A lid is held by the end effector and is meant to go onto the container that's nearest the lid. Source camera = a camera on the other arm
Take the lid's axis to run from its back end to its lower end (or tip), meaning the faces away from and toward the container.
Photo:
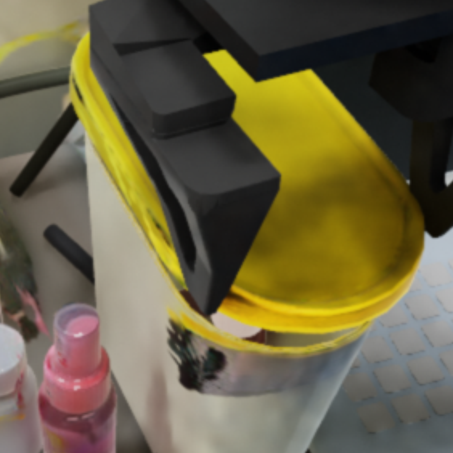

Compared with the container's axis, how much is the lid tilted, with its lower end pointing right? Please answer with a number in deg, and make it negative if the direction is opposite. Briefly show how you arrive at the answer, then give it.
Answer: Lower end at (230, 154)
10 mm back along its center line: (234, 132)
If it were straight, that would be at (233, 132)
The difference has a component of 0.5 px right
At about 2.89 px/mm, that's 0.5 / 2.89 = 0.2 mm
Its back end leans asin(0.2 / 10) = 1° that way, so its lower end points left
=> -1
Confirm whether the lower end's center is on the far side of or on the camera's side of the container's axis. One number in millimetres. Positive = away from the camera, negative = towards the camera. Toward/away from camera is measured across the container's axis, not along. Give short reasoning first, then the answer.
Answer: Lower end at (230, 154), container at (226, 188)
Gap along the axis ≈ 24.5 mm
Pushed straight on, it lands at (221, 203)
Its miss has a component of 15.3 px towards the camera
Scale that way ≈ 1.83 px/mm
Offset = 15.3 / 1.83 = 8.4 mm
=> -8.4
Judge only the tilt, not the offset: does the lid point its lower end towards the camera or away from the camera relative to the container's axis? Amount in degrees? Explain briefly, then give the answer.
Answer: If it were straight, the lid would be seen about 49° from end-on
It's seen about 48° from end-on
Its back end leans 49 - 48 = 1° towards the camera, so its lower end points away from the camera
=> Away, 1°
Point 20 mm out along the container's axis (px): (233, 148)
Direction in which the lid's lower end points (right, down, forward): [-0.02, 0.58, 0.82]
